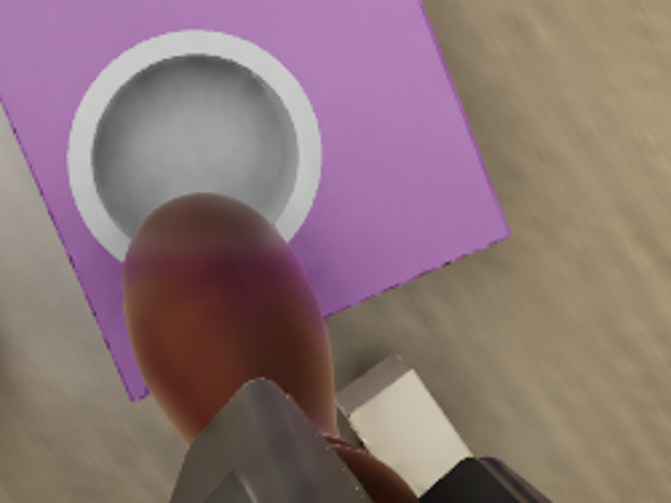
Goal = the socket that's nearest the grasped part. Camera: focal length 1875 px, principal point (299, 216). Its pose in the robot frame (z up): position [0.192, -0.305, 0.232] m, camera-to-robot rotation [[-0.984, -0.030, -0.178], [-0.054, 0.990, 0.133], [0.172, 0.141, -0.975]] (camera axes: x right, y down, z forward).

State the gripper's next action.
Swing the grasped part's rear end 11° up in the image, pivoting on its leading end. Shift the grasped part 11 mm up in the image. Then slide it straight in.

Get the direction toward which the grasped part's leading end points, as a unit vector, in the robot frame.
[0.03, -0.20, -0.98]

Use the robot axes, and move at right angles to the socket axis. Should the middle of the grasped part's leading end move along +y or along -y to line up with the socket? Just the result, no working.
-y

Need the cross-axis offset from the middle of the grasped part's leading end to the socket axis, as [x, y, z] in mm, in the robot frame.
[0.5, -10.8, 0.0]

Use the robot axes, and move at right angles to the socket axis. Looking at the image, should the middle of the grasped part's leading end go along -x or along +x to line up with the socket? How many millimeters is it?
0 mm

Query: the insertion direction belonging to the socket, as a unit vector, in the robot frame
[0.00, 0.00, -1.00]

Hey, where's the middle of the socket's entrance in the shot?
(196, 158)

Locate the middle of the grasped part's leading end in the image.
(200, 262)

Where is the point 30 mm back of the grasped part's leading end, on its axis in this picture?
(245, 377)

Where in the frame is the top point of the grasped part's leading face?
(202, 188)

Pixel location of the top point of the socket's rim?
(195, 54)

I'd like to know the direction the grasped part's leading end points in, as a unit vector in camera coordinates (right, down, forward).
[-0.19, -0.33, 0.92]

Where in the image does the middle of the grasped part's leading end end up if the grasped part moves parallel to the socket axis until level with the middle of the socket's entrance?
(195, 256)

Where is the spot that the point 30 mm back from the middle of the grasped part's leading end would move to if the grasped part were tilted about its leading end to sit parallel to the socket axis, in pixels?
(239, 316)

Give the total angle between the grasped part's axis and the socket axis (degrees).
11°
